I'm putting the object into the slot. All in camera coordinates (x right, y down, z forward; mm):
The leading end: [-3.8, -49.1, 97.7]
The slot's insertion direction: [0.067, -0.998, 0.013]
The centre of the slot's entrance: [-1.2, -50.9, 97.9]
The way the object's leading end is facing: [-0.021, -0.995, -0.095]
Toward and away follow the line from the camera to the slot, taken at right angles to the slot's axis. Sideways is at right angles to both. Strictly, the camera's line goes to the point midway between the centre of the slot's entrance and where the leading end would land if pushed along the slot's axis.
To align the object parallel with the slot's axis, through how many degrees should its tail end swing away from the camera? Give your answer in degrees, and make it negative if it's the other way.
-5.9
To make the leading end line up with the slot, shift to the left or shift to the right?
Right
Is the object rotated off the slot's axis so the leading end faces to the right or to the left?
Left
